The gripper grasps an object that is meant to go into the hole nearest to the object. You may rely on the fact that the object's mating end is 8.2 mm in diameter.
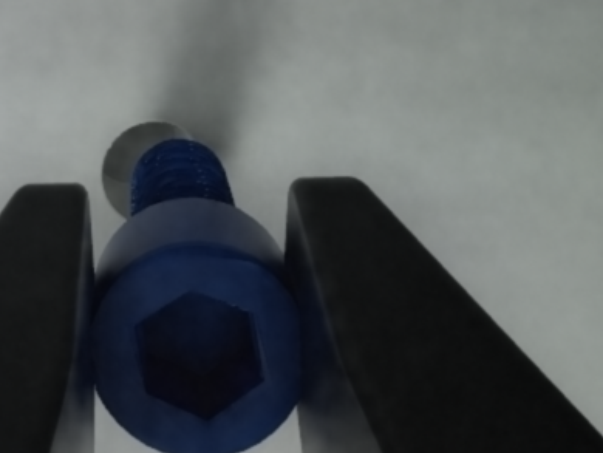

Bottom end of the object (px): [178, 183]
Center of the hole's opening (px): [153, 173]
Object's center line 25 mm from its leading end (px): [194, 322]
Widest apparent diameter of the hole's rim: 103 px
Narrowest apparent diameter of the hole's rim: 98 px
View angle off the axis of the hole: 17°
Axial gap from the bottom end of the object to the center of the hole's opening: 3.3 mm
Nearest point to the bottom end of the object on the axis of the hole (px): [159, 183]
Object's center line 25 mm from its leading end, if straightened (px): [253, 292]
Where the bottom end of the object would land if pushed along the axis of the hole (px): [172, 174]
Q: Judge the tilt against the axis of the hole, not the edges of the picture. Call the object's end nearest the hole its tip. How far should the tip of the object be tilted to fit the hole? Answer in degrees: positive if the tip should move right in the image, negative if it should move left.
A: -8°
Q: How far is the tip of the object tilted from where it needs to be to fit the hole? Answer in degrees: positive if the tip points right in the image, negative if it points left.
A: +8°
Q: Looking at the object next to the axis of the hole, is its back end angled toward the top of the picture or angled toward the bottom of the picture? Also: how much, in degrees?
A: Down, 4°
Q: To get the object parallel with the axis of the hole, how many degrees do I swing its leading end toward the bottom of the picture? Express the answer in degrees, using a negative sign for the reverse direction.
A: 4
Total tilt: 9°
